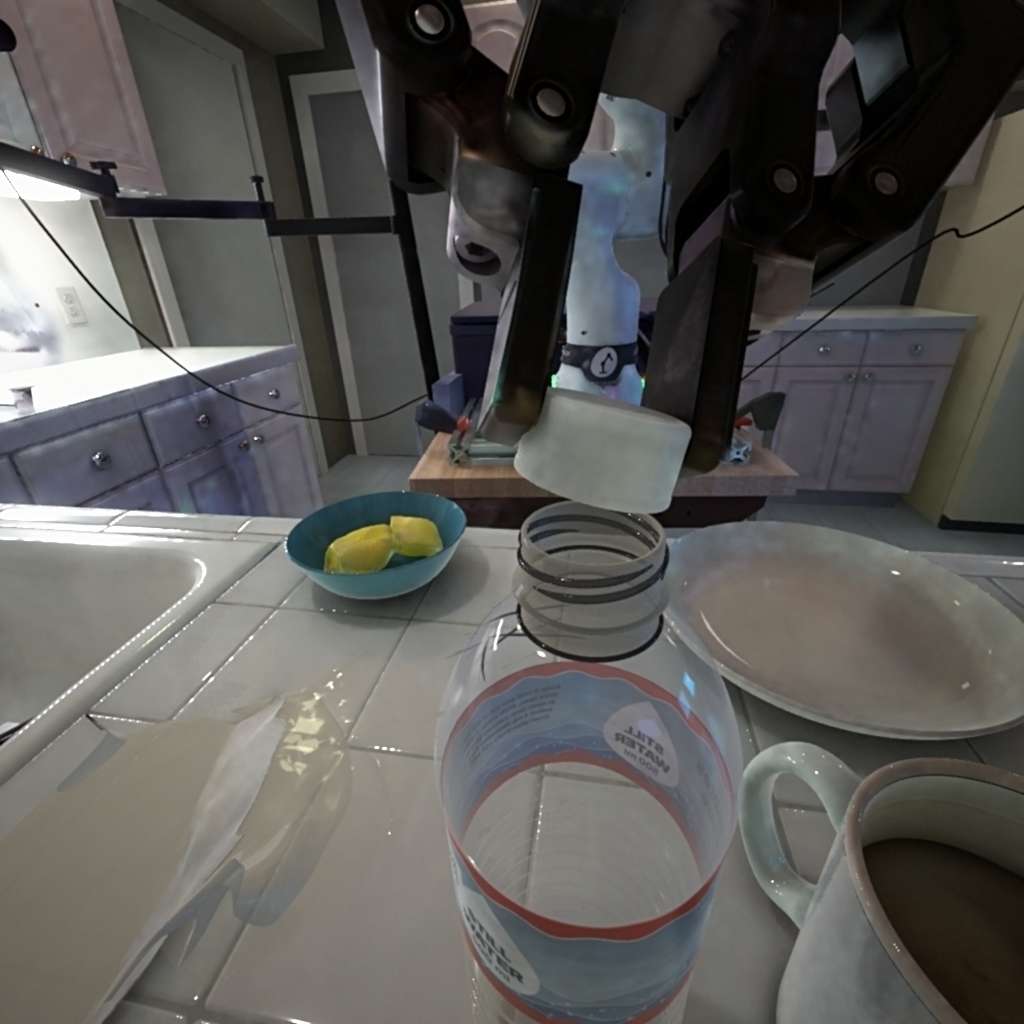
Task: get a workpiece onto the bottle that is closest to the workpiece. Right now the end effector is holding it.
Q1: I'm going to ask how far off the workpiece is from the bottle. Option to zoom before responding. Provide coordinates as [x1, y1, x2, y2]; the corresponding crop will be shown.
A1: [450, 380, 730, 660]
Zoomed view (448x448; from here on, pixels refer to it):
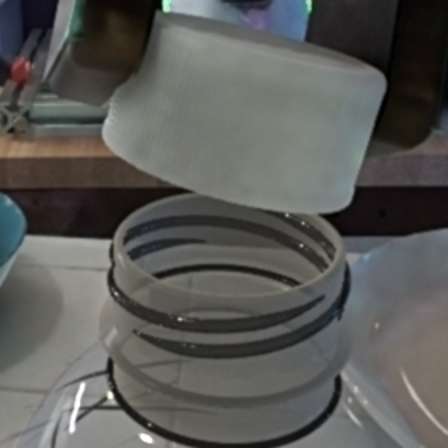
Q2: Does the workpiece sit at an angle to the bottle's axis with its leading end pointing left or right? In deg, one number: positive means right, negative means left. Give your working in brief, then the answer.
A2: Leading end at x=224, y=163
10 mm back along its center line: x=252, y=68
If it were straight, that would be at x=228, y=68
The difference has a component of 24.1 px right
At about 10.39 px/mm, that's 24.1 / 10.39 = 2.3 mm
Its rear end leans asin(2.3 / 10) = 13° that way, so its leading end points left
Answer: -13
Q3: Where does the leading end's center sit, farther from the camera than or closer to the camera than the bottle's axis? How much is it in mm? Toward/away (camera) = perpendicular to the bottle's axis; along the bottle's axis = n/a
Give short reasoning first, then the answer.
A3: Leading end at x=224, y=163, bottle at x=227, y=237
Gap along the axis ≈ 7.6 mm
Pushed straight on, it lands at x=221, y=229
Its miss has a component of 7.4 px farther from the camera
Scale that way ≈ 4.4 px/mm
Offset = 7.4 / 4.4 = 1.7 mm
Answer: farther, 1.7 mm
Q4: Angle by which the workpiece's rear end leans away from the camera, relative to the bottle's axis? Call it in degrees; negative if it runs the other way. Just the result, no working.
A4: +8
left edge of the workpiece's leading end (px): x=102, y=131
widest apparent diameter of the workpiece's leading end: 256 px
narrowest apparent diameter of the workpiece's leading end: 64 px
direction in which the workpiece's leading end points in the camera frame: [-0.22, 0.91, 0.34]
